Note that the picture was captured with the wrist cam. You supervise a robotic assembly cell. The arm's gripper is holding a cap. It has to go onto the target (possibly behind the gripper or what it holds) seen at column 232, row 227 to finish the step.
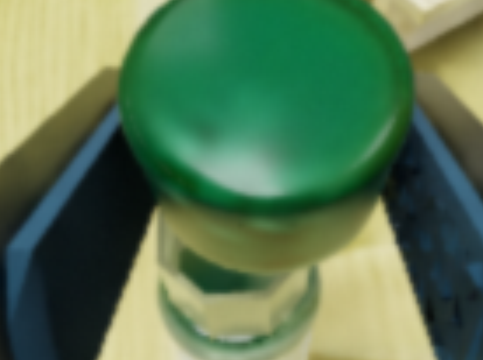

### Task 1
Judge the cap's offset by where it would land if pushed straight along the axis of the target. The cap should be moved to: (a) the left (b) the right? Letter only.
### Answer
a

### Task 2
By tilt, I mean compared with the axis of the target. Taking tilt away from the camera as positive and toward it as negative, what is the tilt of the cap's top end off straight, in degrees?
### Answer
-5°

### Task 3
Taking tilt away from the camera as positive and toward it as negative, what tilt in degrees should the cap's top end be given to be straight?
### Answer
+5°
